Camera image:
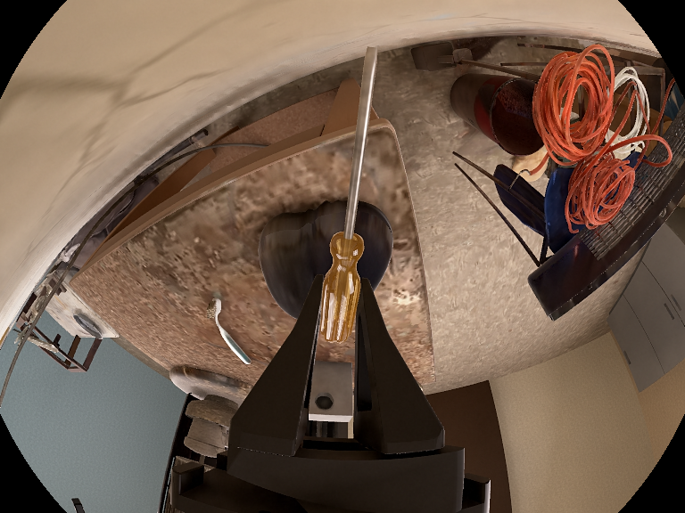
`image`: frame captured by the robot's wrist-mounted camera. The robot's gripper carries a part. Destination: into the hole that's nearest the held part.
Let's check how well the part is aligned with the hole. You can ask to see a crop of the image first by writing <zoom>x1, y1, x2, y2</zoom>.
<zoom>220, 230, 420, 430</zoom>
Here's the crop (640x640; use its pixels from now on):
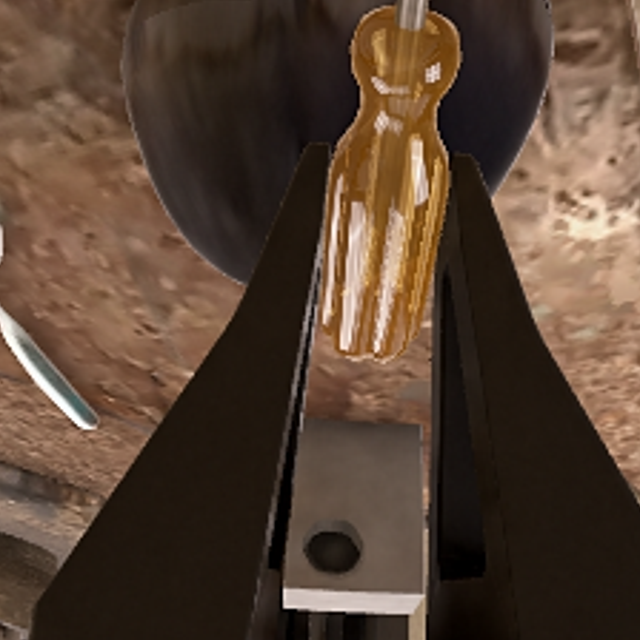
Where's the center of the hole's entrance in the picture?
[333, 546]
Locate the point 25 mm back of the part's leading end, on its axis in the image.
[380, 242]
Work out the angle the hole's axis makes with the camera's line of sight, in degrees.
16 degrees
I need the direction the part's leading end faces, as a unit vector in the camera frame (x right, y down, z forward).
[-0.09, 0.79, 0.61]
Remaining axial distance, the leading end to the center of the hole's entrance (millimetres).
Can't tell exactly at this size: roughly 138 to 167 mm. A closer look would settle it.
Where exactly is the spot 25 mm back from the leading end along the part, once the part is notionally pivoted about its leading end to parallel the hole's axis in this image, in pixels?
[382, 251]
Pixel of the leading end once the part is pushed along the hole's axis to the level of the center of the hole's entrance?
[332, 550]
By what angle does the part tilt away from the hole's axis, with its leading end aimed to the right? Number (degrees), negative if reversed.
1
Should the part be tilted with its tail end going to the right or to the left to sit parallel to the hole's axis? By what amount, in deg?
Right, 1 degree
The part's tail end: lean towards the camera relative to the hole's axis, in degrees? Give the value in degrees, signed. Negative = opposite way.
-4
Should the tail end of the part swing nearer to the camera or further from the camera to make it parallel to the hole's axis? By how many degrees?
Nearer, 4 degrees
